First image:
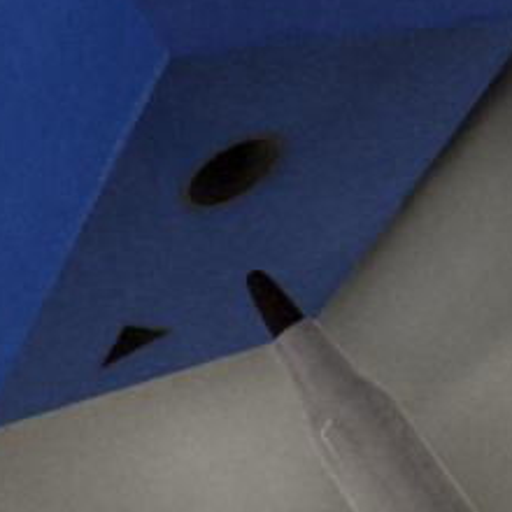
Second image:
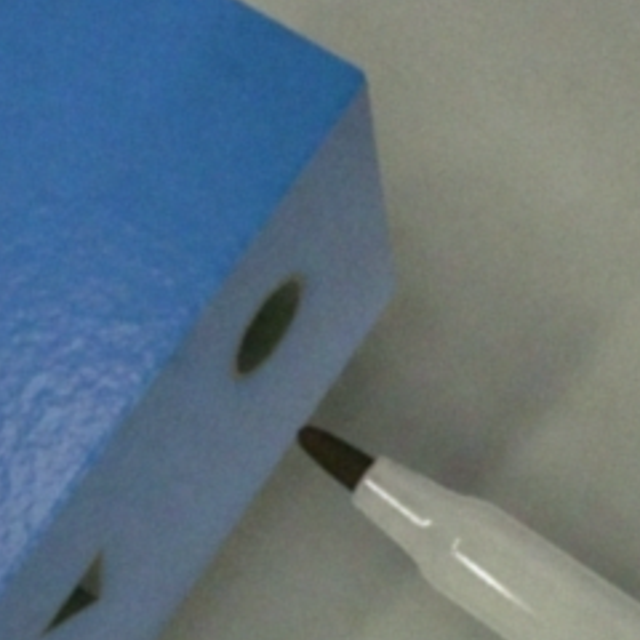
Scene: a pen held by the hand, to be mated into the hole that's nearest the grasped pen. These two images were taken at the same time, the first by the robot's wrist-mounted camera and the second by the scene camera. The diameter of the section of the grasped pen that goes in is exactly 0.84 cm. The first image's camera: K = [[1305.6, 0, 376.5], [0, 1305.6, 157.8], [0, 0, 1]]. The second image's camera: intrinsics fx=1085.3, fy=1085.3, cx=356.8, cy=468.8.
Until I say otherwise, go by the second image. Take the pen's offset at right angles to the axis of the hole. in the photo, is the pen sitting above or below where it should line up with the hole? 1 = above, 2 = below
2

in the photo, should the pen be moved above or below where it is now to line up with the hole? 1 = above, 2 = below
1

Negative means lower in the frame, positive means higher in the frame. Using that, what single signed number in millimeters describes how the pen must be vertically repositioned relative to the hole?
+5.9 mm

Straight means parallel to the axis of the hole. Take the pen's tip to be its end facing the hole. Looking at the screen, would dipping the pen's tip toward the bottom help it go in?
Yes

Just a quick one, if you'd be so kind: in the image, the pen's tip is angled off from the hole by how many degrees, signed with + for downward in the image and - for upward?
-2°

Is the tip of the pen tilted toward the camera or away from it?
toward
